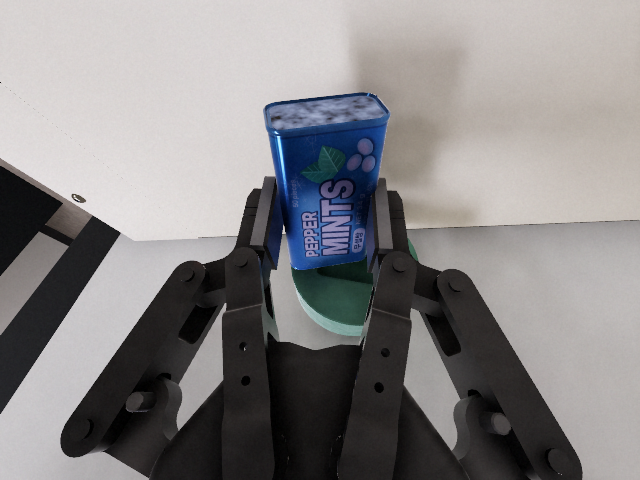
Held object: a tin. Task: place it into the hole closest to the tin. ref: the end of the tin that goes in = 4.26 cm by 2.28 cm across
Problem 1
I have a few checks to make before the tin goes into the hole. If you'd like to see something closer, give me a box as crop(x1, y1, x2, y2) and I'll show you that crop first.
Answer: crop(150, 50, 440, 340)
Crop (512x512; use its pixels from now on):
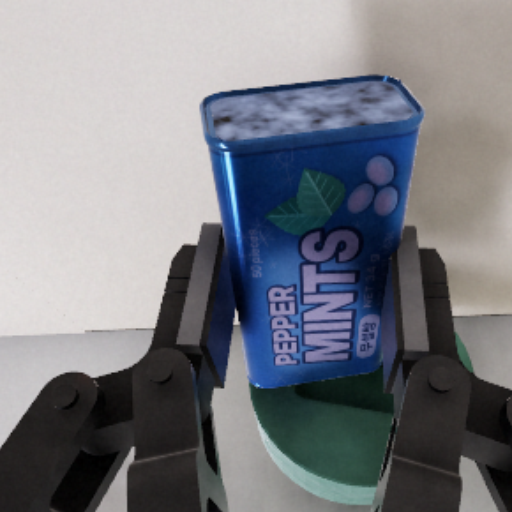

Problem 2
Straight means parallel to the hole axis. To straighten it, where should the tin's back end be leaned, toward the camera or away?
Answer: It should be leaned toward the camera.

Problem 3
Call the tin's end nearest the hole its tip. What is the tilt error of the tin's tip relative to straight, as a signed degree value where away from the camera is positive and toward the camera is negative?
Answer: -10°
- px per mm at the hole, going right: 3.0

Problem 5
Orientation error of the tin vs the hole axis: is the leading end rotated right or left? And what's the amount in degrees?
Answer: 1° right

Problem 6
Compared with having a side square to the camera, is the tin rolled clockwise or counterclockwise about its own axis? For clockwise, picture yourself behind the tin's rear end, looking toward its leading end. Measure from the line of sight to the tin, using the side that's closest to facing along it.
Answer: counterclockwise
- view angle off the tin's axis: 39°

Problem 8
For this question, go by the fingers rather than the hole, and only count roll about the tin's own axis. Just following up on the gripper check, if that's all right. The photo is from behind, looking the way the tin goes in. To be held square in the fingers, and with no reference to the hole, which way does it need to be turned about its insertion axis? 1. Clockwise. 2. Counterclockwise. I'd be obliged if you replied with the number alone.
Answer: 1

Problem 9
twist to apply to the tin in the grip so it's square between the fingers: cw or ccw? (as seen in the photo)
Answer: cw
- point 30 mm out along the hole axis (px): [370, 324]
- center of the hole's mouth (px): [361, 371]
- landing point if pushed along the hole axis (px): [311, 371]
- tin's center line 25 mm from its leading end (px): [312, 296]

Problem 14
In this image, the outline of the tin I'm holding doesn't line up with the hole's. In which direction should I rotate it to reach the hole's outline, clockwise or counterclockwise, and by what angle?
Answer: Clockwise, 22°.
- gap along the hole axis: 13 mm
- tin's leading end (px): [311, 352]
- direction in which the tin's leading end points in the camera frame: [0.01, 0.65, 0.76]
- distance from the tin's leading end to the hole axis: 17 mm
